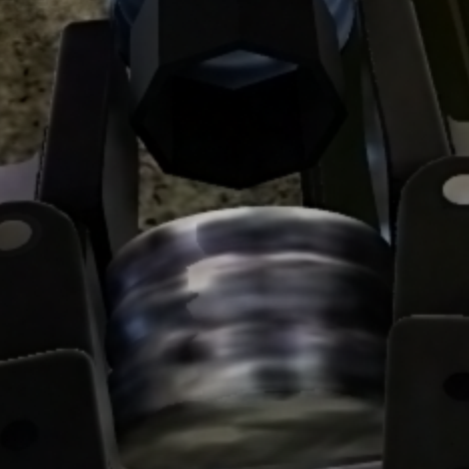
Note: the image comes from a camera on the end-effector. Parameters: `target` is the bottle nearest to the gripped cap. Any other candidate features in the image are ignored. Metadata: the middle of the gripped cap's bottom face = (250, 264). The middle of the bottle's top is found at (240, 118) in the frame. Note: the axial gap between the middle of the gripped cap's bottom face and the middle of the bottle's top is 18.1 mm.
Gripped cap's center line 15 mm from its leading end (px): (259, 411)
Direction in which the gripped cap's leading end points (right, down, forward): [-0.08, -0.82, 0.56]
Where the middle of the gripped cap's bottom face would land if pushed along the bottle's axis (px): (241, 133)
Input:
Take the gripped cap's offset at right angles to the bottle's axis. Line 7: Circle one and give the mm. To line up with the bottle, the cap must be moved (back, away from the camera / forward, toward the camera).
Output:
Forward, toward the camera, 3 mm
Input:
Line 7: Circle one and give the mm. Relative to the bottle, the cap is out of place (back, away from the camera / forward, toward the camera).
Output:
Back, away from the camera, 3 mm
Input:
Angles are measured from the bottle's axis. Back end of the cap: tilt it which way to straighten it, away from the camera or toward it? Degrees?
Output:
Toward the camera, 15.0°
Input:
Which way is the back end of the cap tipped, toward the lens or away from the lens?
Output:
Away from the lens
